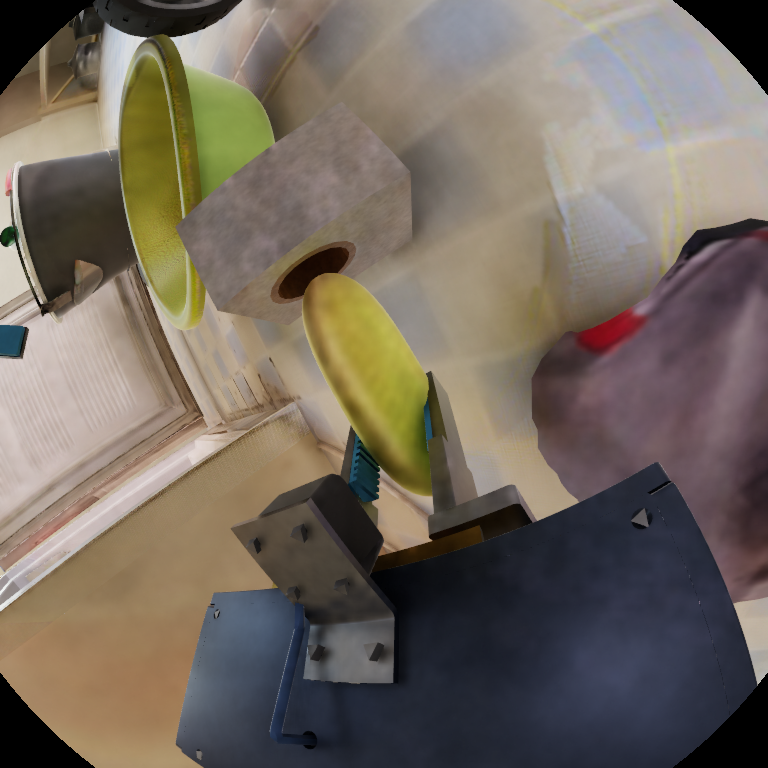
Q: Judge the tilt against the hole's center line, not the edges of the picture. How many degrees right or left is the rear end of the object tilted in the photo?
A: 4° left.
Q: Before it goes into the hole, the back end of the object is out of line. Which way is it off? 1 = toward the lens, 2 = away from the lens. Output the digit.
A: 1
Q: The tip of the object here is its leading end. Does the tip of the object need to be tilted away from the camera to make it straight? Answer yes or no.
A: no
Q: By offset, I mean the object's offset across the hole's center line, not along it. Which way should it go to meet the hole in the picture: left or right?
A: Left
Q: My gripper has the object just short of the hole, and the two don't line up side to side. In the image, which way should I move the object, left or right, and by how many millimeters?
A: Left, 1.0 mm
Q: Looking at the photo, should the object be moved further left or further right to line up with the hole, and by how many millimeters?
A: Further left, 1.0 mm
